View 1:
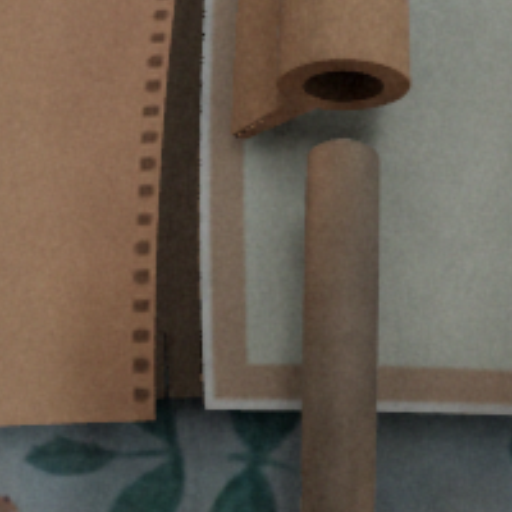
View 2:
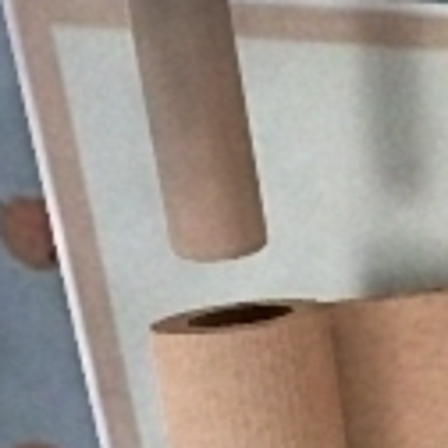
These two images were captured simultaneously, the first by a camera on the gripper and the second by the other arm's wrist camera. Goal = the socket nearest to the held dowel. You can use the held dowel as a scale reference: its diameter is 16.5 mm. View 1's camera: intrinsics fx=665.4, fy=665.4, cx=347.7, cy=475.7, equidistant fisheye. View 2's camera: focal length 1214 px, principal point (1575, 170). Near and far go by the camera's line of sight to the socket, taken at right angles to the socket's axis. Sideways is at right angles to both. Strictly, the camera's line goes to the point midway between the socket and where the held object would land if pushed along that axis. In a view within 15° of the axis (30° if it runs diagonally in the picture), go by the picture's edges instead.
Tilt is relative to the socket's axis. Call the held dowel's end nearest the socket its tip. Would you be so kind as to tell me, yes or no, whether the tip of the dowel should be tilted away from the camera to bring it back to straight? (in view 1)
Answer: No
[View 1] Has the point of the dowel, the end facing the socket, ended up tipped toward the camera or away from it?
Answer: Away from it
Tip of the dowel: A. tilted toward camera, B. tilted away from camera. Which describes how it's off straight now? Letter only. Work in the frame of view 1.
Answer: B
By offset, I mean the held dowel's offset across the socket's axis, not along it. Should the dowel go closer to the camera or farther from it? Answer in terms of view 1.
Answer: Farther
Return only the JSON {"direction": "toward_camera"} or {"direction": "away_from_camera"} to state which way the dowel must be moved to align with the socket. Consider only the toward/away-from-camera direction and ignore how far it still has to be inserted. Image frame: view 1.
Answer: {"direction": "away_from_camera"}
